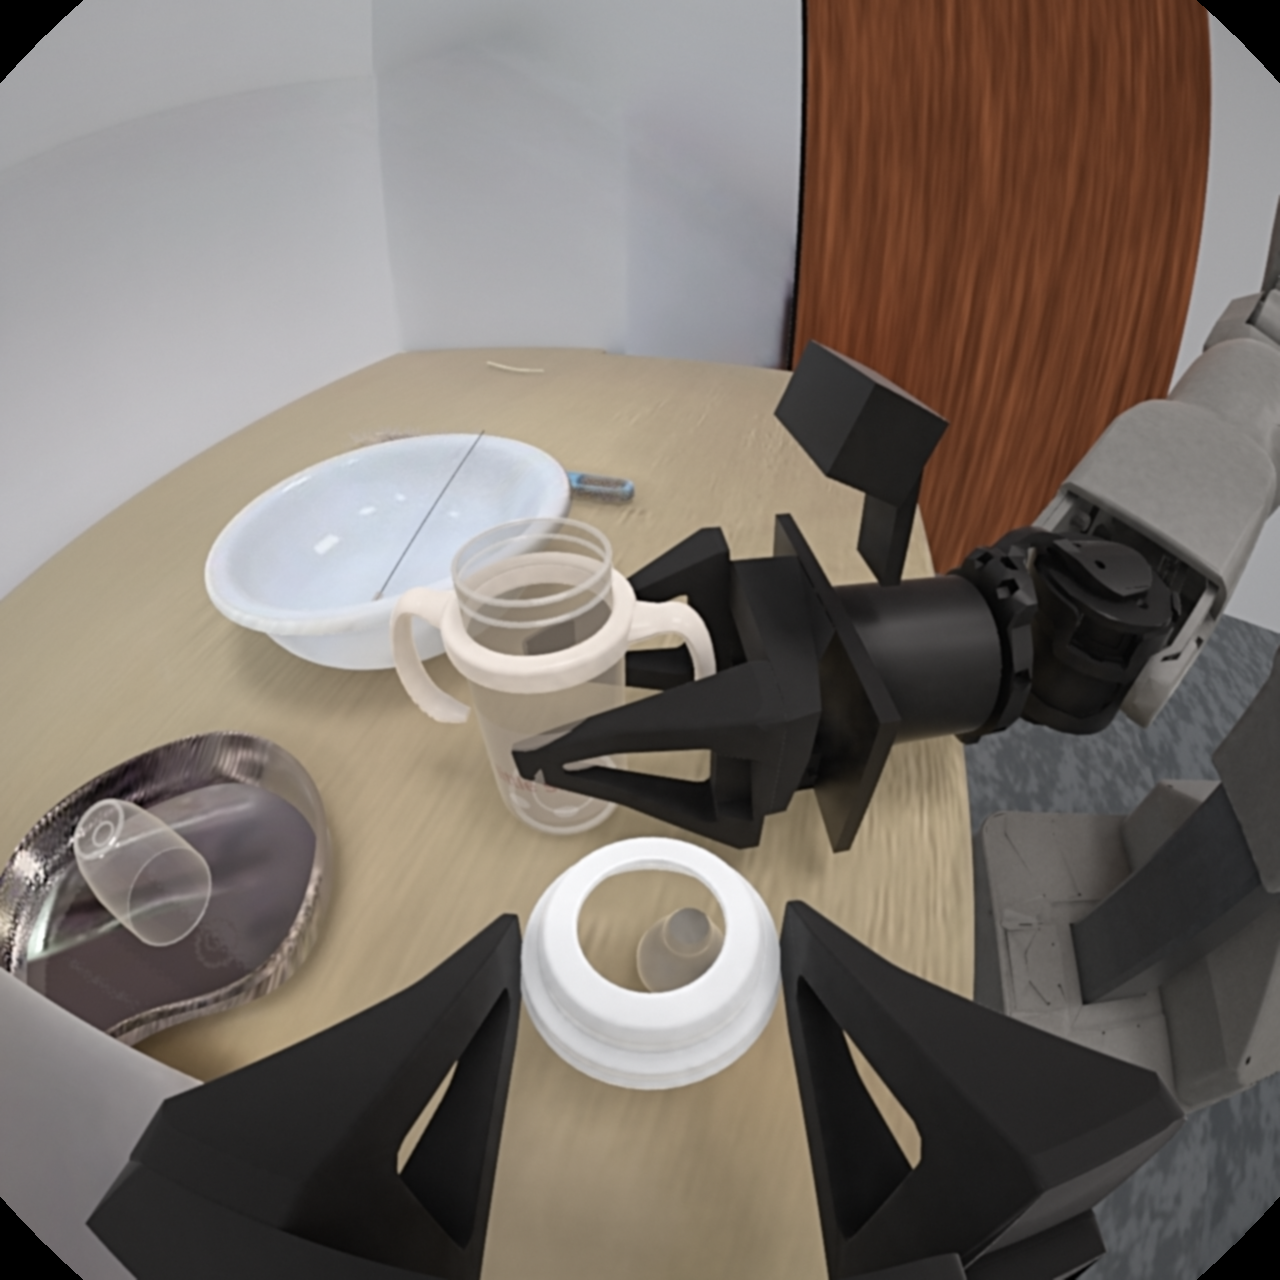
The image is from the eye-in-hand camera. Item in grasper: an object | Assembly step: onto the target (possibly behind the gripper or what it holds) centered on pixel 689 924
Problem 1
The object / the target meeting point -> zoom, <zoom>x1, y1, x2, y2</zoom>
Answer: <zoom>410, 760, 810, 1160</zoom>
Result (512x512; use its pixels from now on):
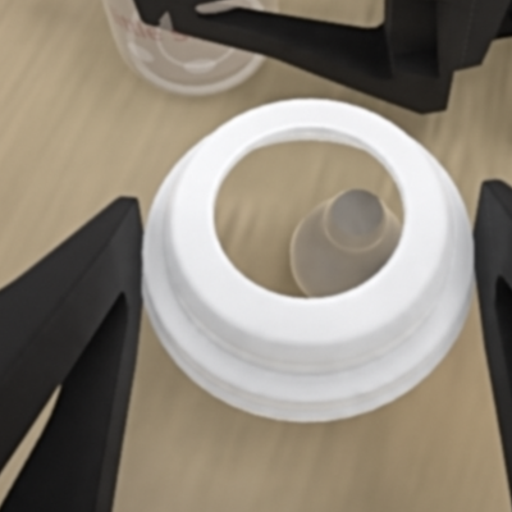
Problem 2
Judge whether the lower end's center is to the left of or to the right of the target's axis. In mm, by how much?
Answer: left, 7.1 mm
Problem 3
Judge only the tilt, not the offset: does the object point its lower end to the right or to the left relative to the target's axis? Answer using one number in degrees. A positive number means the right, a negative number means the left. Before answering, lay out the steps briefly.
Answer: Lower end at (307, 264)
20 mm back along its center line: (309, 218)
If it were straight, that would be at (309, 220)
The difference has a component of 0.8 px to the left
At about 7.52 px/mm, that's 0.8 / 7.52 = 0.1 mm
Its rear end leans asin(0.1 / 20) = 0° that way
Answer: 0
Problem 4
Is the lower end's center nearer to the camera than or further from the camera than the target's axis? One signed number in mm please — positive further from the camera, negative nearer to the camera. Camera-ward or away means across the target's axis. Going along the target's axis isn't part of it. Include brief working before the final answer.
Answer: Lower end at (307, 264), target at (357, 210)
Gap along the axis ≈ 16.1 mm
Pushed straight on, it lands at (306, 291)
Its miss has a component of 86.3 px nearer to the camera
Scale that way ≈ 5.05 px/mm
Offset = 86.3 / 5.05 = 17.1 mm
Answer: -17.1
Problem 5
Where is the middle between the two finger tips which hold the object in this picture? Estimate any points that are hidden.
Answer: (308, 223)
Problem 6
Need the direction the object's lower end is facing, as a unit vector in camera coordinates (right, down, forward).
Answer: [0.00, 0.77, 0.64]
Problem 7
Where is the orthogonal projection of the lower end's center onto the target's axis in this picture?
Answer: (364, 175)
